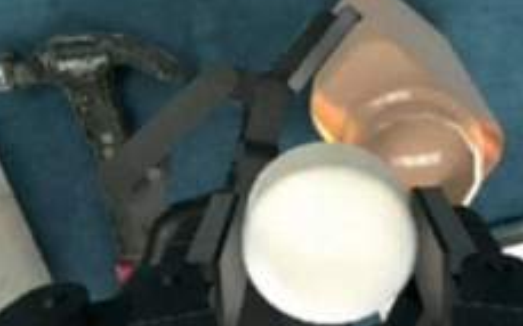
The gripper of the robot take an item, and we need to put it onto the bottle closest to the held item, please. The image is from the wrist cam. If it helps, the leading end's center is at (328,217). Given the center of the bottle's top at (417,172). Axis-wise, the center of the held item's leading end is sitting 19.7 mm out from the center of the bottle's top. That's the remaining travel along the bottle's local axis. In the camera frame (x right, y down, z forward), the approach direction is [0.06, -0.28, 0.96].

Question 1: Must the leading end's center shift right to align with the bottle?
Yes
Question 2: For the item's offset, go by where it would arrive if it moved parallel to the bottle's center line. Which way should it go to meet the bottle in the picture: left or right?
Right
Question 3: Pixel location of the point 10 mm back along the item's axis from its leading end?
(329,237)
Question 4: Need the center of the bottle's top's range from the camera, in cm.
18.0 cm
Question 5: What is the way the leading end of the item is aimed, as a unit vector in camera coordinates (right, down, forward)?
[0.01, -0.27, 0.96]
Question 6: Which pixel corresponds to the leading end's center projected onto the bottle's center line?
(425,206)
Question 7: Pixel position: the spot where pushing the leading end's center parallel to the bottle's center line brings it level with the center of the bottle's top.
(330,181)
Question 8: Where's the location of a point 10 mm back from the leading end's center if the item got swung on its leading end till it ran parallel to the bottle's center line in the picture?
(326,238)
